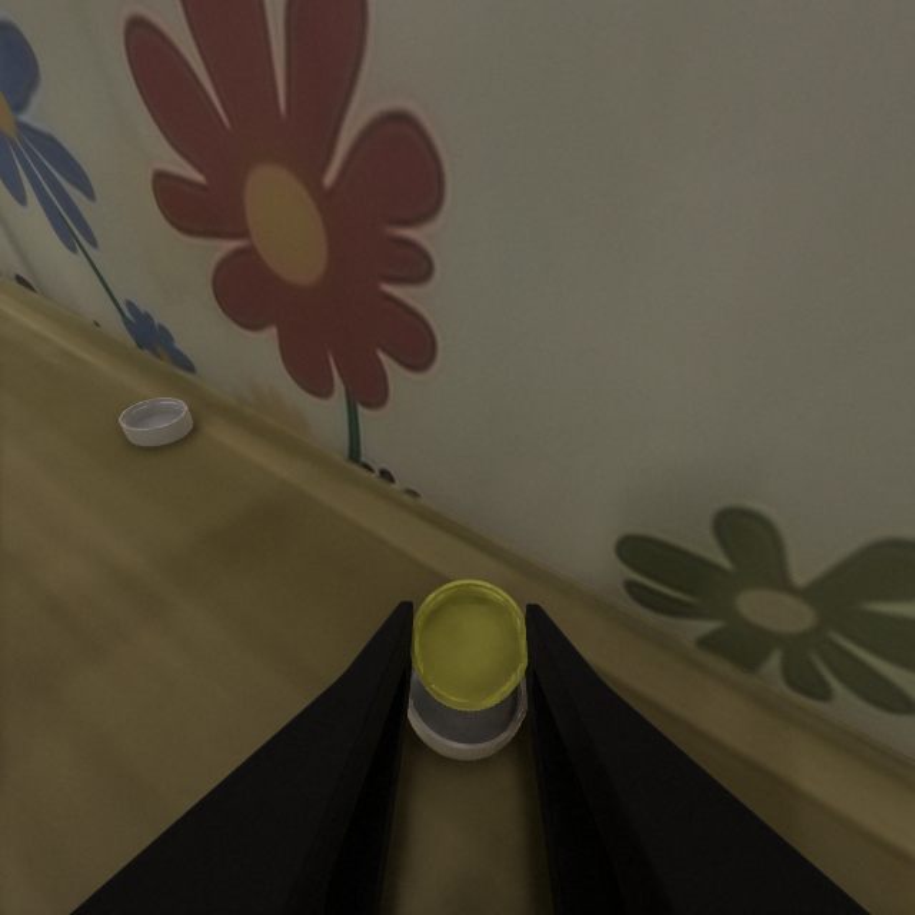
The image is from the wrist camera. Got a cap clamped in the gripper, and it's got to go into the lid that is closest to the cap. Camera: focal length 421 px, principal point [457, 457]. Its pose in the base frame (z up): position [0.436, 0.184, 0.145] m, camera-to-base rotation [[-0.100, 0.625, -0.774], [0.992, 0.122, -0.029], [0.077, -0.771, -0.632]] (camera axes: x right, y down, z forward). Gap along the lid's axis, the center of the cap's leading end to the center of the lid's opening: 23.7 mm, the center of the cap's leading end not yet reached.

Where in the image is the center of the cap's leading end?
[468, 647]

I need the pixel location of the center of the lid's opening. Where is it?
[467, 674]

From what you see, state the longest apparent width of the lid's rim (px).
128 px

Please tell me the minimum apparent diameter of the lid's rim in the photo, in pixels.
120 px

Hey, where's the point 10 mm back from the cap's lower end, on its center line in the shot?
[469, 639]

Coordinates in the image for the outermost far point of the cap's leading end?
[479, 593]

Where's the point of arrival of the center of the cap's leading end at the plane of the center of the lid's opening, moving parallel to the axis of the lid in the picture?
[461, 685]

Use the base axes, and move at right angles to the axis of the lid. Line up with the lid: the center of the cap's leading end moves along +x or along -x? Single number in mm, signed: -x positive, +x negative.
4

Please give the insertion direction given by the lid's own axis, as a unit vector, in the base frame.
[0.00, 0.00, -1.00]

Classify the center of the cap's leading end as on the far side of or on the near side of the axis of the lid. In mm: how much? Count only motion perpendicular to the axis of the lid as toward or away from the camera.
Near side, 4 mm

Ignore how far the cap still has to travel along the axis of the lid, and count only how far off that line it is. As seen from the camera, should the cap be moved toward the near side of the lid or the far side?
far

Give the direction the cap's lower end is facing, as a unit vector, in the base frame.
[-0.27, 0.05, -0.96]

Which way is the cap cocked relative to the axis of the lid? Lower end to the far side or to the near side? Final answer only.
Far side

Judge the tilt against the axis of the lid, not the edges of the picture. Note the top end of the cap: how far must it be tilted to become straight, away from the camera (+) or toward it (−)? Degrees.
16°

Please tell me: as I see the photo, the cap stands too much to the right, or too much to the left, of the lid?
Too much to the left

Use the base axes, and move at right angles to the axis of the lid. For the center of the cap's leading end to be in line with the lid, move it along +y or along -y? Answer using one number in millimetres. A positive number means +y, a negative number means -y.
2
